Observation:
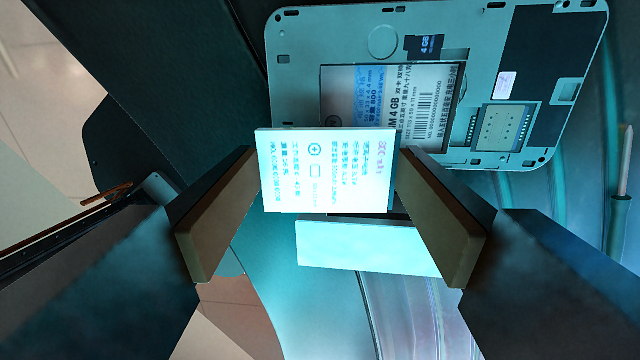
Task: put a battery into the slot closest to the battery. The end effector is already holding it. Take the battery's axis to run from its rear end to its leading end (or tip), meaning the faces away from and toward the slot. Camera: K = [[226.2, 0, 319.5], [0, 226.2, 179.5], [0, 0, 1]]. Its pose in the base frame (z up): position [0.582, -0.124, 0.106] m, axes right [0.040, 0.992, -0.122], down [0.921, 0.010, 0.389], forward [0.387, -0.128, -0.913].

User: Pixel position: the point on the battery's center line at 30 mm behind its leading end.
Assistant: (326, 137)
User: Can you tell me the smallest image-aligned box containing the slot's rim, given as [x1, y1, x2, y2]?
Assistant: [325, 209, 457, 223]
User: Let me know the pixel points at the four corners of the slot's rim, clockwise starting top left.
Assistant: (327, 209), (451, 216), (457, 223), (325, 215)
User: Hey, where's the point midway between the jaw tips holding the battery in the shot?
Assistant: (327, 166)
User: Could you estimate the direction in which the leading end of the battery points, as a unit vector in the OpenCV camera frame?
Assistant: [0.02, 0.92, 0.38]
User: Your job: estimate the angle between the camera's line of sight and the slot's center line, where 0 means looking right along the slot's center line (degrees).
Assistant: 59°
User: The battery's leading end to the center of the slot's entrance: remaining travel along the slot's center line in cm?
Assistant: 0.39 cm
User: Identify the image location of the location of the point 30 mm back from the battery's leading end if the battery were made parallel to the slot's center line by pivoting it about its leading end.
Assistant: (326, 137)
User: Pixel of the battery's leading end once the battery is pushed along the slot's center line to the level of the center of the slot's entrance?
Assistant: (327, 218)
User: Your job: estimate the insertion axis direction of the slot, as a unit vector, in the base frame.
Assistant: [1.00, -0.03, 0.00]
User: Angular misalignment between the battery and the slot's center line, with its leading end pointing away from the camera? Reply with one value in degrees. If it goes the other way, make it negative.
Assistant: -1
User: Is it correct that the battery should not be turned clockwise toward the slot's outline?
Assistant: No
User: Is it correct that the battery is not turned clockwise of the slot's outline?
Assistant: Yes
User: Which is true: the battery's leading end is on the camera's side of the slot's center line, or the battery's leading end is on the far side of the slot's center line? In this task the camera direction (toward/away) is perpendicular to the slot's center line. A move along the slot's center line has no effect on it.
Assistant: camera's side
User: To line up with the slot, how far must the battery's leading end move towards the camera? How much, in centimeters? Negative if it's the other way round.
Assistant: -0.59
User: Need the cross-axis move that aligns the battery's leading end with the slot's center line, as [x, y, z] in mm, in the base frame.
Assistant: [0.7, 25.3, -4.3]
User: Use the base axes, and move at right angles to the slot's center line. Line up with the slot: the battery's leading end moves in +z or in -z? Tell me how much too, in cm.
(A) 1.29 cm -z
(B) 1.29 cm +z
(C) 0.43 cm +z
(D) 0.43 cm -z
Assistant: D
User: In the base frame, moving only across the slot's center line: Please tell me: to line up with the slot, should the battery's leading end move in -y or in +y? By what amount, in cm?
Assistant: +y, 2.53 cm
